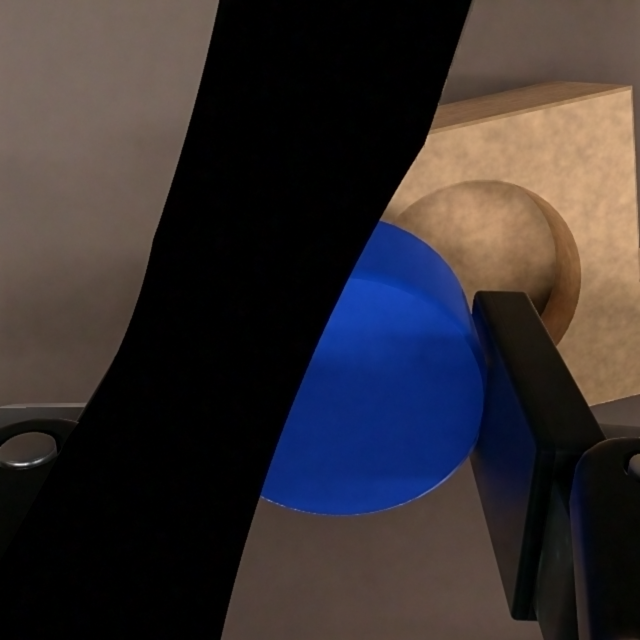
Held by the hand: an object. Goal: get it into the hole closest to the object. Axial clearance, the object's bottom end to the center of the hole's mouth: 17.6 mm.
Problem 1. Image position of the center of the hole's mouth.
(473, 293)

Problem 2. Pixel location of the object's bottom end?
(338, 338)

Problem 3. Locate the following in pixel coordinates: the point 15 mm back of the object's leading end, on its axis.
(337, 398)

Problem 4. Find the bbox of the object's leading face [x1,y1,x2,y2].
[208, 215, 471, 441]

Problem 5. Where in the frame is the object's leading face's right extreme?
(470, 343)

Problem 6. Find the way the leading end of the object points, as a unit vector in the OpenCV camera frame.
[0.03, -0.49, 0.87]

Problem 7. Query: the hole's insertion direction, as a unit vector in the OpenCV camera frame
[-0.13, -0.33, 0.94]

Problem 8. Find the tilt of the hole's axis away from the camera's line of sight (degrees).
26°

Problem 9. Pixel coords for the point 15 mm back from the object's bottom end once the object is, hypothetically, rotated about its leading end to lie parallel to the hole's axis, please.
(356, 380)

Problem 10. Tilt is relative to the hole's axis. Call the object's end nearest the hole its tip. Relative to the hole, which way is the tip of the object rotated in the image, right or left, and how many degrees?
Right, 9 degrees

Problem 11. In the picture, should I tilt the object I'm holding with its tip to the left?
Yes

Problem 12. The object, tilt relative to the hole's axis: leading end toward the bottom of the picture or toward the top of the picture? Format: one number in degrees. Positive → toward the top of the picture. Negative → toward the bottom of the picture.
10

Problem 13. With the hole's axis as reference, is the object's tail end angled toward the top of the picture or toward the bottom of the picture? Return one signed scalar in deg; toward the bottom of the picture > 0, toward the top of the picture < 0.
10
